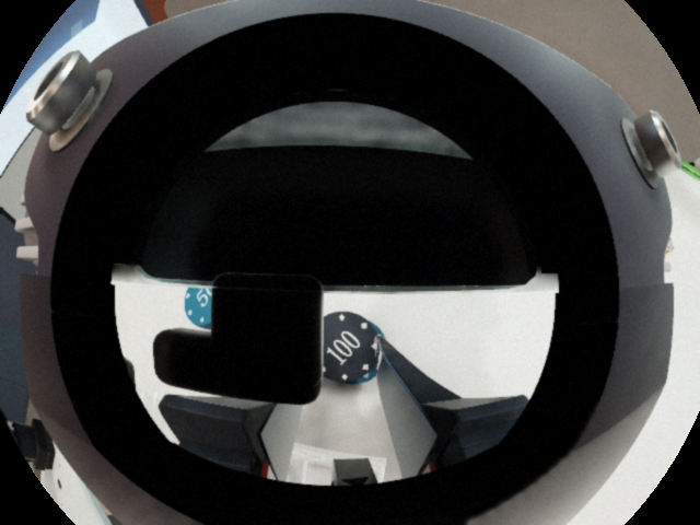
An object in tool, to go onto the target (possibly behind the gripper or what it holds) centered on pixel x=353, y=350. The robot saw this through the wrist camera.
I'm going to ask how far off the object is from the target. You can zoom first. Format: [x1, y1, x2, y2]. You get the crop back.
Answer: [260, 280, 410, 430]
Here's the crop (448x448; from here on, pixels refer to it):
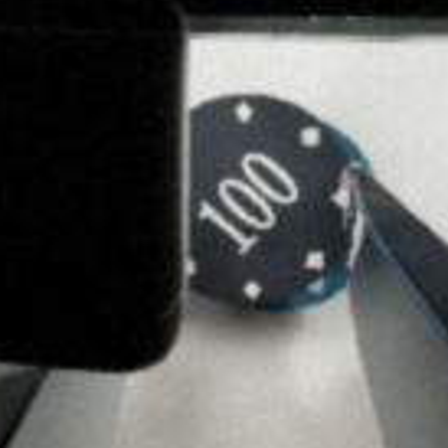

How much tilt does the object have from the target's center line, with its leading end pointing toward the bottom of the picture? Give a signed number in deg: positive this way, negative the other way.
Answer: -24

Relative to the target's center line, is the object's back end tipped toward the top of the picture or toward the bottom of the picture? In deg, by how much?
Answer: Down, 24 deg

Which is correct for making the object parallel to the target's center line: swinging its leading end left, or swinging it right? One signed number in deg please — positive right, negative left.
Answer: +15

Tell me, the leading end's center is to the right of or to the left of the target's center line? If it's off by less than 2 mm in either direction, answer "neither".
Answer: Left
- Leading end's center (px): (247, 199)
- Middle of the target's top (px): (278, 210)
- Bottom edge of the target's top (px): (278, 312)
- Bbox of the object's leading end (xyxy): [139, 93, 353, 299]
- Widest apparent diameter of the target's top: 203 px
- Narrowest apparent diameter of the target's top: 192 px
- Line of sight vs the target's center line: 16 deg
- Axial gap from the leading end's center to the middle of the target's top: 9 mm
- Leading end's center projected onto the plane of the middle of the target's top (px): (259, 208)
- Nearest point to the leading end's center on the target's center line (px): (266, 201)
